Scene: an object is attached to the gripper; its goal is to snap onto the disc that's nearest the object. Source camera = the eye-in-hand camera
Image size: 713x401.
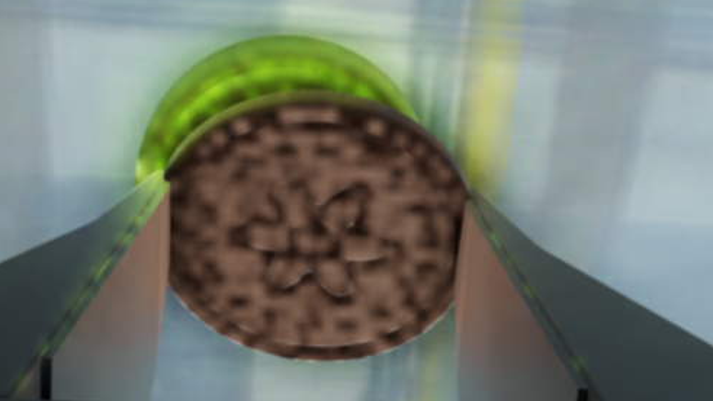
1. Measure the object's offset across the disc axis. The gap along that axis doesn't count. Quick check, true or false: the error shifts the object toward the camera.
False

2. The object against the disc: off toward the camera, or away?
away

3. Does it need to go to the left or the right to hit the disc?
left

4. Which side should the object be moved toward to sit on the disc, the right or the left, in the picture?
left
